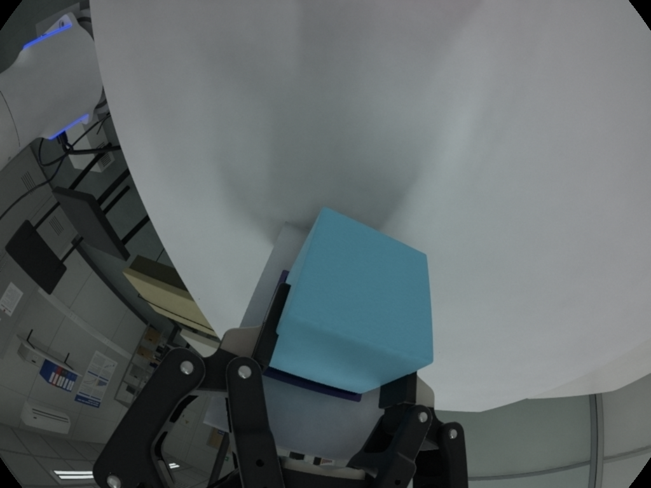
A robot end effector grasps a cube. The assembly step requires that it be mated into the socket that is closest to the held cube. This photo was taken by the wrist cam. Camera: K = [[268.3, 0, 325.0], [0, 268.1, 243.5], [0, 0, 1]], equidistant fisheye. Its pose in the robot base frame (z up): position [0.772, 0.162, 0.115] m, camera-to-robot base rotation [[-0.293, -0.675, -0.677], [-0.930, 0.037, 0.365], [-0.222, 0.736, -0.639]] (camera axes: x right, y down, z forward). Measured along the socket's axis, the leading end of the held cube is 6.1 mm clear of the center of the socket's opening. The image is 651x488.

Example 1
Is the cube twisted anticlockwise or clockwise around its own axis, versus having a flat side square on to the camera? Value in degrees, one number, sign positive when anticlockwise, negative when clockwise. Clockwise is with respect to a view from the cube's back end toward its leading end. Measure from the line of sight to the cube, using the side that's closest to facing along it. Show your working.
Across its leading end, its midline runs from (273, 313) to (367, 347)
Square to the camera, that would run from (286, 296) to (359, 367)
So it's rolled about 29° anticlockwise
Answer: 29

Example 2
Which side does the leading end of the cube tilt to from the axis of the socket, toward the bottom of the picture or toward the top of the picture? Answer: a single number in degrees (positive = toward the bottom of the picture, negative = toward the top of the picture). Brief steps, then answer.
Leading end at (322, 332)
50 mm back along its center line: (364, 289)
If it were straight, that would be at (357, 297)
The difference has a component of 9.0 px toward the top of the picture
At about 2.08 px/mm, that's 9.0 / 2.08 = 4.3 mm
Its back end leans asin(4.3 / 50) = 5° that way, so its leading end points toward the bottom of the picture
Answer: 5

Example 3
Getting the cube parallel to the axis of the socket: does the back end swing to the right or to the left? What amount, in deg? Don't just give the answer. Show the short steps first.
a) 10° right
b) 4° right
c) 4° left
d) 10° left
Leading end at (322, 332)
50 mm back along its center line: (364, 289)
If it were straight, that would be at (357, 297)
The difference has a component of 8.0 px to the right
At about 2.13 px/mm, that's 8.0 / 2.13 = 3.8 mm
Its back end leans asin(3.8 / 50) = 4° that way, so its leading end points to the left
Answer: c

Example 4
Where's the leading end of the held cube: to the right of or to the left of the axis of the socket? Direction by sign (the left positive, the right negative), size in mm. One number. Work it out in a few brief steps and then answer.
Leading end at (322, 332), socket at (319, 334)
Gap along the axis ≈ 6.1 mm
Pushed straight in, it lands at (319, 335)
Its miss has a component of 0.2 px to the right
Scale that way ≈ 1.61 px/mm
Offset = 0.2 / 1.61 = 0.1 mm
Answer: -0.1

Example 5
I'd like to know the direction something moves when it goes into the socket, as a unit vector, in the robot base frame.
[-0.81, 0.58, 0.00]

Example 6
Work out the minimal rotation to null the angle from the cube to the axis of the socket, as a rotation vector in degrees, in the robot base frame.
[-3, -5, 3]

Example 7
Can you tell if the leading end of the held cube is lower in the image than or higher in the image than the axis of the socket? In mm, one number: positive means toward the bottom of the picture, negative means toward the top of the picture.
0.6

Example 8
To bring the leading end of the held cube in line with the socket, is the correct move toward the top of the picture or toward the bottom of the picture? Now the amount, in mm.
0.6 mm up
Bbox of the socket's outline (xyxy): [253, 275, 371, 396]
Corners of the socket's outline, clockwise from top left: (286, 275), (371, 306), (356, 396), (253, 365)
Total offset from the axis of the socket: 0.6 mm
